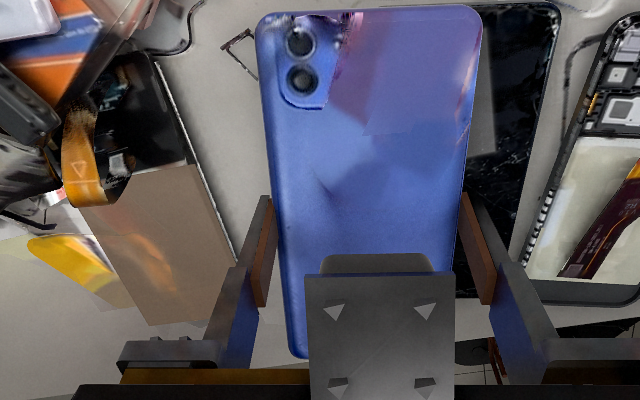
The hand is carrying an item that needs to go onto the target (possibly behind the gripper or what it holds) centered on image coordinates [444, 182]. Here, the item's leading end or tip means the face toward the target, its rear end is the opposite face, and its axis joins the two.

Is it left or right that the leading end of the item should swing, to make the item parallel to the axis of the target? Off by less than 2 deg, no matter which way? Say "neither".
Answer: neither
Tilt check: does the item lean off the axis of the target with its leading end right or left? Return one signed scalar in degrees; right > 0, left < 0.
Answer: -1
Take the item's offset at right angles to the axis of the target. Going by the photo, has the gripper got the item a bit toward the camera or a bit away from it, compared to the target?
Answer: A bit toward the camera, 14 mm.
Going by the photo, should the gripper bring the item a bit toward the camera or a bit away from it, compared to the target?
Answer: A bit away from the camera, 14 mm.
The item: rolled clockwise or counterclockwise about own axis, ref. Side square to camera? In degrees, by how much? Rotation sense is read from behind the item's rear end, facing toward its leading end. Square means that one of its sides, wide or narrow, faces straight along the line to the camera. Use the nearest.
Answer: Clockwise, 4 deg
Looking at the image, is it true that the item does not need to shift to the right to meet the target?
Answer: No
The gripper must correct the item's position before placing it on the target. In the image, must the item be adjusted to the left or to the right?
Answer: To the right
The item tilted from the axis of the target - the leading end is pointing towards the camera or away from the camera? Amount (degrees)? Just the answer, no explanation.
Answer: Away, 4 deg
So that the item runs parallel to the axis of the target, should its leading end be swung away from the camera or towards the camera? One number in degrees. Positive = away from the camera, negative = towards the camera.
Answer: -4
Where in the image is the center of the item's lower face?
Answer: (364, 213)
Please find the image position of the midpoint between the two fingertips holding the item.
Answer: (366, 208)
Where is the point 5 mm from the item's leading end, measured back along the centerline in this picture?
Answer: (365, 220)
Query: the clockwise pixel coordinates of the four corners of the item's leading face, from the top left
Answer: (254, 11), (481, 2), (438, 348), (290, 348)
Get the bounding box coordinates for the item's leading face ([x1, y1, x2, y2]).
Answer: [254, 2, 481, 348]
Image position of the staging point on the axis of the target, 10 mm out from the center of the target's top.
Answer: (448, 193)
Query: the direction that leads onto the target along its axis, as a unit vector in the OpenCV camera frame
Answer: [0.03, -0.55, 0.83]
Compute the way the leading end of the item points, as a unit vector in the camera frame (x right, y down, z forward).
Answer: [0.04, -0.50, 0.87]
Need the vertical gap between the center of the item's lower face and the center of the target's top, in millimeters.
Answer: 32 mm
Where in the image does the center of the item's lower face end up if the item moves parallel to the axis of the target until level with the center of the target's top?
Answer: (361, 175)
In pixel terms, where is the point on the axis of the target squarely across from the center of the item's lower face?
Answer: (459, 221)
